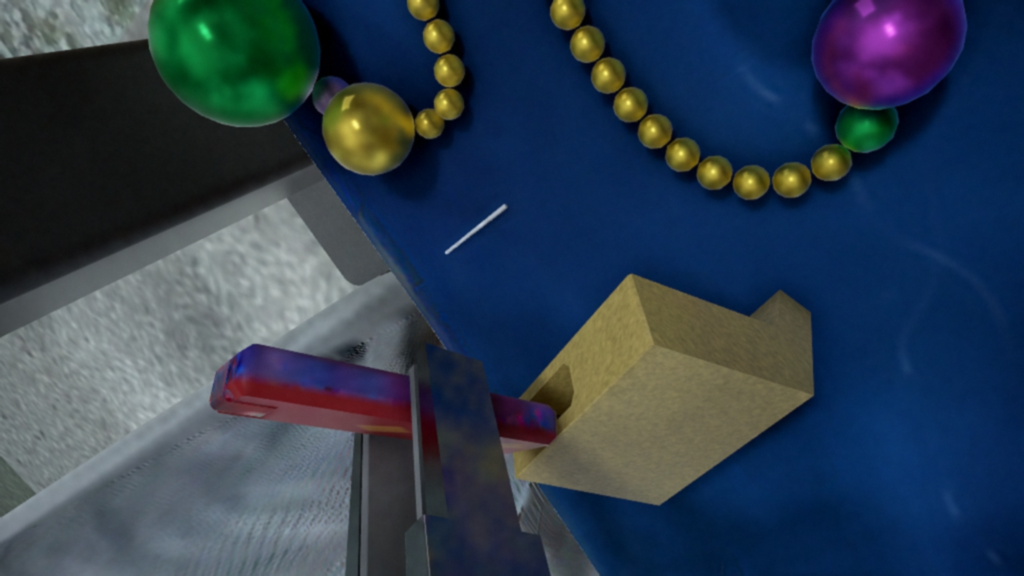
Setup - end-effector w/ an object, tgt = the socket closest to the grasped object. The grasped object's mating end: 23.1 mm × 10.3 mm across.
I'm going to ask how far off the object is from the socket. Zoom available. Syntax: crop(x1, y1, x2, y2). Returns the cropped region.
crop(230, 186, 620, 576)
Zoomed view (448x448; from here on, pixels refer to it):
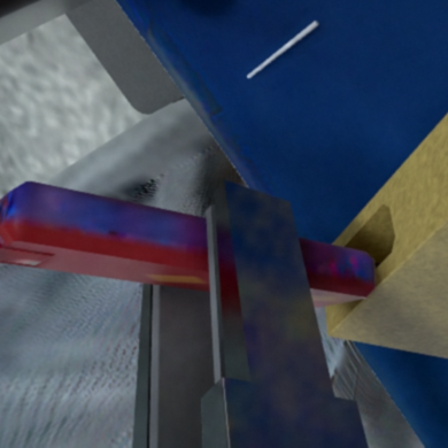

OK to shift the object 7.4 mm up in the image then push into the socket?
Not yet. Swing the object's tail end 10.8° farther from the camera, pivoting on its leading end. Roll it 20.5° counterclockwise, as seen from its tail end. Then make that move, and slide it straight in.

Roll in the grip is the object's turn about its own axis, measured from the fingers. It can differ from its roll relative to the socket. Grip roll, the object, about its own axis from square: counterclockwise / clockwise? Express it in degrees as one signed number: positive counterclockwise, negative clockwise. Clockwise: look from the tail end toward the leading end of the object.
-25.5

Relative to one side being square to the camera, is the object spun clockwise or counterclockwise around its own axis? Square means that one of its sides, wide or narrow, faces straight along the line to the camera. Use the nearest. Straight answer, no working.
Counterclockwise

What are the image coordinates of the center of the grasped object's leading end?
(347,281)

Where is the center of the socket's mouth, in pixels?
(363,252)

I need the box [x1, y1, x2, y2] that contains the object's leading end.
[319, 254, 379, 307]

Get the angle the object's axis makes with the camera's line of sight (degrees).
51.2

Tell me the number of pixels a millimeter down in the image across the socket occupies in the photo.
4.2

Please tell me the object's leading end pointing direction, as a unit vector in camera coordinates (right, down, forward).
[0.79, 0.27, 0.55]

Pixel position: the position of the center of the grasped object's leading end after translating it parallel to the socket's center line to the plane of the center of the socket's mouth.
(356,283)
